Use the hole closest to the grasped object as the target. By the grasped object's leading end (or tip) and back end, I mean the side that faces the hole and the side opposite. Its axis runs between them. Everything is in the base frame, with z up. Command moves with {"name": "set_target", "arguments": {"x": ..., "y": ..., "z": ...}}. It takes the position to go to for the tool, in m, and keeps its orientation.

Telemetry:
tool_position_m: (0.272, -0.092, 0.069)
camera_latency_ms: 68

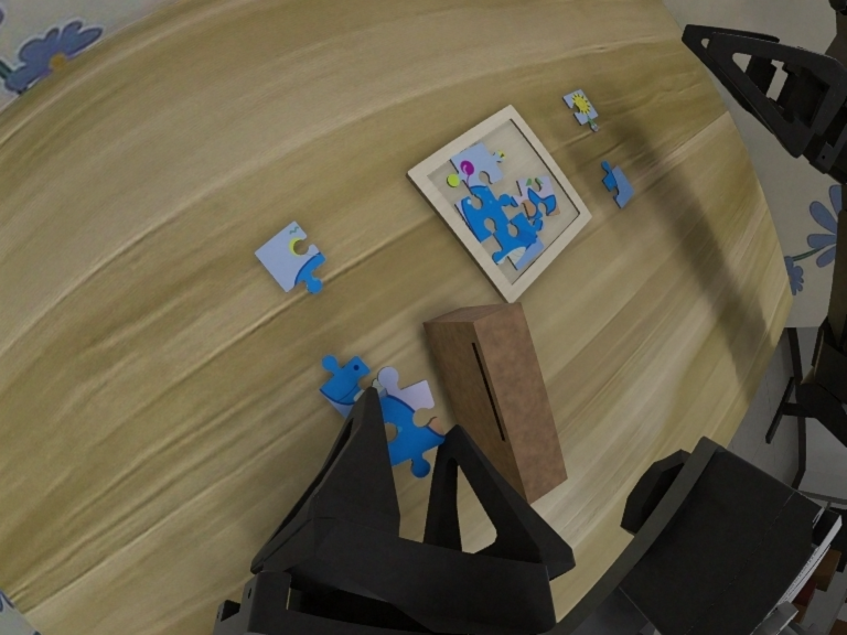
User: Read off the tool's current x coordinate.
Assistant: 0.272
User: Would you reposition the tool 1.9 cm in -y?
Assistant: {"name": "set_target", "arguments": {"x": 0.272, "y": -0.111, "z": 0.069}}
